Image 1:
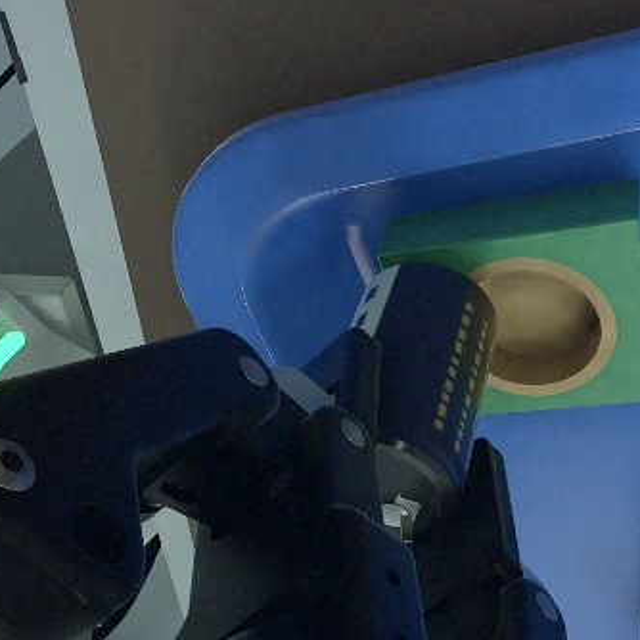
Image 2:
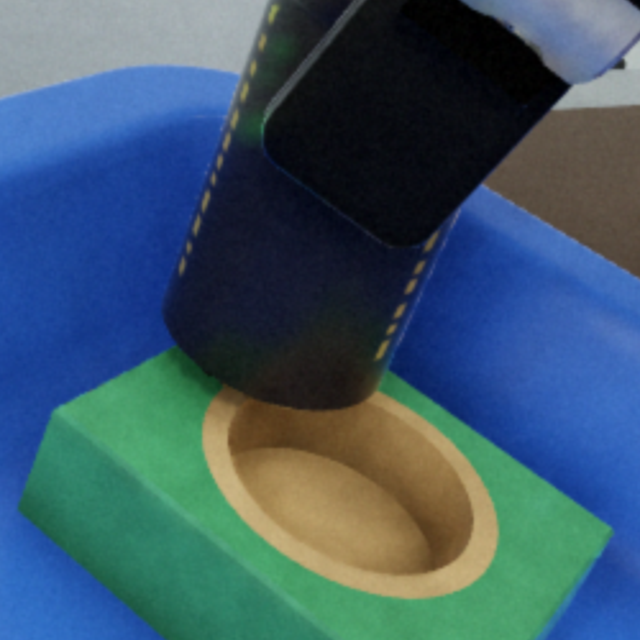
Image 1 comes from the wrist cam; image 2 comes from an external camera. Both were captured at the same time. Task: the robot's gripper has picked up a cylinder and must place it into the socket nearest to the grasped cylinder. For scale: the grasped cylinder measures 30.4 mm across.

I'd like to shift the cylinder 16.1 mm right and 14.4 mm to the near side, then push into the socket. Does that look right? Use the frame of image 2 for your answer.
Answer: Yes. It's already straight, so go ahead.
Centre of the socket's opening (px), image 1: (527, 330)
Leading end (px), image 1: (428, 317)
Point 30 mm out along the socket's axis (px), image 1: (513, 424)
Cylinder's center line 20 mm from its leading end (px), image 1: (410, 378)
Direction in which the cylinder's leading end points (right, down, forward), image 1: [0.21, -0.59, 0.78]
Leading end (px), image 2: (271, 337)
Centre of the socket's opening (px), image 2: (351, 473)
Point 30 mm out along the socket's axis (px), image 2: (452, 272)
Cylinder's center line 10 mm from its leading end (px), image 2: (296, 275)
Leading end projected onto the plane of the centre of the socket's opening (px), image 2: (263, 356)
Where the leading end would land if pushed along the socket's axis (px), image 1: (431, 308)
